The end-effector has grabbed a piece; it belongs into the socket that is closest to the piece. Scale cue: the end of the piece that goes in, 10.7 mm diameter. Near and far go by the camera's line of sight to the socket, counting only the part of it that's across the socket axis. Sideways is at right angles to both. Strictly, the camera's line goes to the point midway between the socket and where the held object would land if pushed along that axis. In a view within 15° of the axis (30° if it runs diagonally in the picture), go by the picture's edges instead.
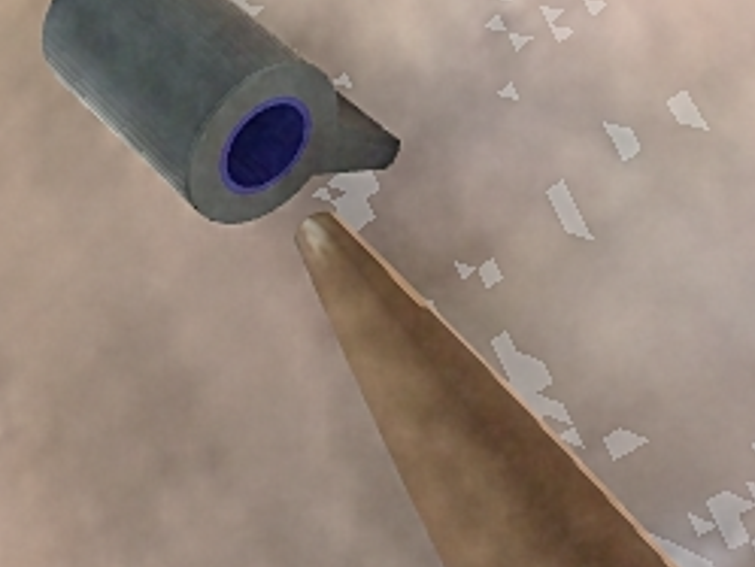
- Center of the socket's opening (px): (266, 146)
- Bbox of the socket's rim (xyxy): [226, 103, 304, 187]
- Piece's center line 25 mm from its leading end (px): (412, 368)
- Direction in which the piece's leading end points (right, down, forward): [-0.45, -0.55, 0.70]
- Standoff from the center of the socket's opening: 12.1 mm
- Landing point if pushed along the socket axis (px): (256, 173)
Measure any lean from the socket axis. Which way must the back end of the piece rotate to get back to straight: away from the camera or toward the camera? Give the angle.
Away from the camera, 5°
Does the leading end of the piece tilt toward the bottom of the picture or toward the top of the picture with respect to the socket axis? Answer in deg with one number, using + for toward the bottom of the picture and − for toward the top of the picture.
-11
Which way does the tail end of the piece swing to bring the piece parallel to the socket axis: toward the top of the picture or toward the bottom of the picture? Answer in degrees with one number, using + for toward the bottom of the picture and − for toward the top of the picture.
-11
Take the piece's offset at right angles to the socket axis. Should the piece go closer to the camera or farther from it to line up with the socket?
Closer
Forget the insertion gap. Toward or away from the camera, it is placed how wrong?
Too far away from the camera
